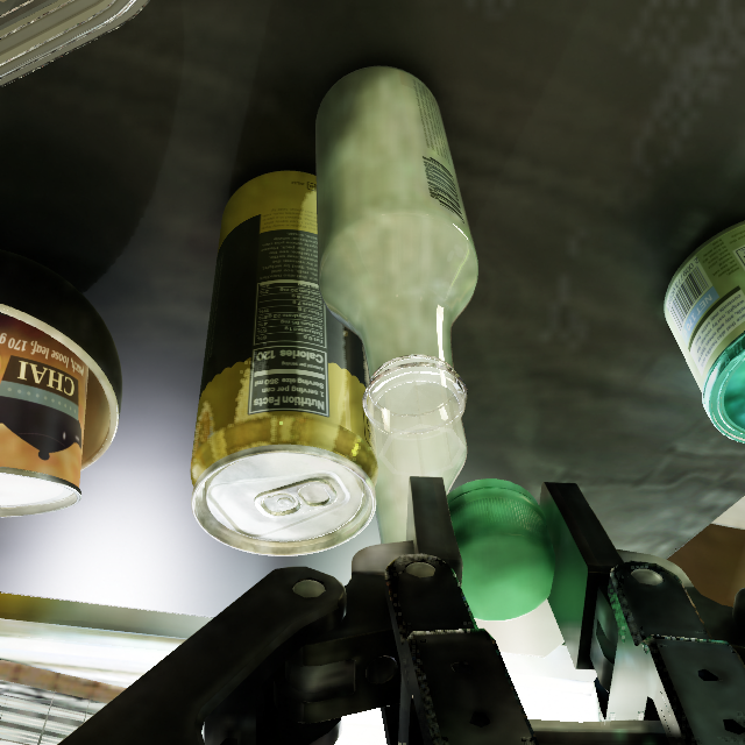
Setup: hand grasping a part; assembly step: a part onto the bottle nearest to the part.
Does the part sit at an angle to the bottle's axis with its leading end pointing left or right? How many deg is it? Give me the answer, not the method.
0°

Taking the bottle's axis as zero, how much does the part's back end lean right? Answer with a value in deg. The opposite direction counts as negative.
0

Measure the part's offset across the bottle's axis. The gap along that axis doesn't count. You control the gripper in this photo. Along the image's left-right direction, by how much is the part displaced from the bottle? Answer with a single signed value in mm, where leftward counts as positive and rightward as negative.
-12 mm

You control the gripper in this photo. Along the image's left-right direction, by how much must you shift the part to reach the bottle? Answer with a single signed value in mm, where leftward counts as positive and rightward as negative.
+12 mm

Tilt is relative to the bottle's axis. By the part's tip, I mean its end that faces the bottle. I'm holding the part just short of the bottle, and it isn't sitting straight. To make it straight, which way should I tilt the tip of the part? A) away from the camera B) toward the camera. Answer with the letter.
B

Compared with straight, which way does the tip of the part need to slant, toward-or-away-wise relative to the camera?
Toward the camera

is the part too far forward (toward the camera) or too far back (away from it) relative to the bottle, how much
too far back, 5 mm

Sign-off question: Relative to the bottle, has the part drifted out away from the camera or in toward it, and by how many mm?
Out away from the camera, 5 mm

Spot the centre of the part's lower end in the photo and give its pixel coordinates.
(487,524)

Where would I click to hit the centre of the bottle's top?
(421,452)

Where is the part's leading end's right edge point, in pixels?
(542,516)

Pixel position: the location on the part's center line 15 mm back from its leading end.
(496,568)

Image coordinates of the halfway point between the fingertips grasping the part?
(488,519)

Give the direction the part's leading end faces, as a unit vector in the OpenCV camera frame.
[0.01, -0.44, 0.90]

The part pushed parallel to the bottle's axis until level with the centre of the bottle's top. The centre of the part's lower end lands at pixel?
(474,457)

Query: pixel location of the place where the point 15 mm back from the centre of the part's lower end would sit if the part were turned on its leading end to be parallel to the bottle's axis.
(498,584)

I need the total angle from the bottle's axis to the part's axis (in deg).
20°
